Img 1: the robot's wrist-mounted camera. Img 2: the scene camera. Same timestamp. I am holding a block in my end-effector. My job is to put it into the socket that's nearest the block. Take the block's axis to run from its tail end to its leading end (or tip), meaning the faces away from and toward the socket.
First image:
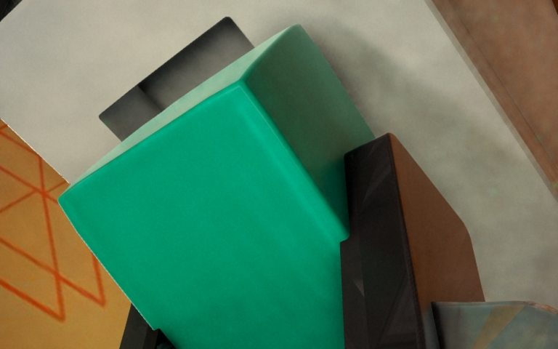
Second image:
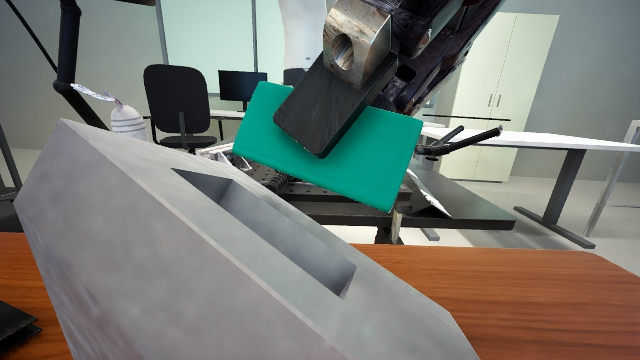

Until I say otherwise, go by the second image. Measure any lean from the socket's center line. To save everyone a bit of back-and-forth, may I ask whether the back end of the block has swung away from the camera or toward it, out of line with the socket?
Away
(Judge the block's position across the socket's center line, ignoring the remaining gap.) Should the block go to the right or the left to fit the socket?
It should go to the left.
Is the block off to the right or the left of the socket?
It's off to the right.
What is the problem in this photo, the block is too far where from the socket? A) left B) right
B
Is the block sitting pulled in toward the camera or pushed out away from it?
Pushed out away from the camera, 11.8 mm.
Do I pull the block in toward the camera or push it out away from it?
Pull it in toward the camera, 11.8 mm.
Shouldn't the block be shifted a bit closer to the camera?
Yes
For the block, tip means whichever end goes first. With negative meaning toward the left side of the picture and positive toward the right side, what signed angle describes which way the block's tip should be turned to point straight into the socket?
-10°
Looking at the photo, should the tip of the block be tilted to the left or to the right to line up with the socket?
To the left.
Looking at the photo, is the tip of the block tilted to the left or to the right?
To the right.
